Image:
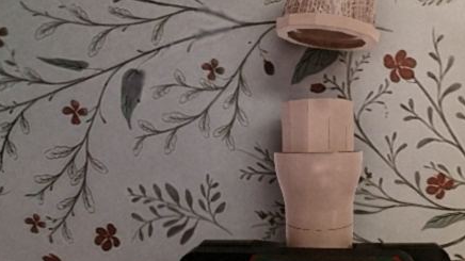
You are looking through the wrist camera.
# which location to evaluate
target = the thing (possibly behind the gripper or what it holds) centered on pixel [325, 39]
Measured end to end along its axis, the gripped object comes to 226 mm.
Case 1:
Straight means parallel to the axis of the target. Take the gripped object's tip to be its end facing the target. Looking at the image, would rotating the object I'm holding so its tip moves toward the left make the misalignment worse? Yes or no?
Yes
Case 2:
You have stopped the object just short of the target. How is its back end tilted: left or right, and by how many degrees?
Right, 9°
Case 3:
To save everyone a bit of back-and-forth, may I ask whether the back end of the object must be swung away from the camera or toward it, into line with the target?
Away
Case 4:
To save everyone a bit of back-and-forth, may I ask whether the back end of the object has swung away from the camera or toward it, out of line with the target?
Toward
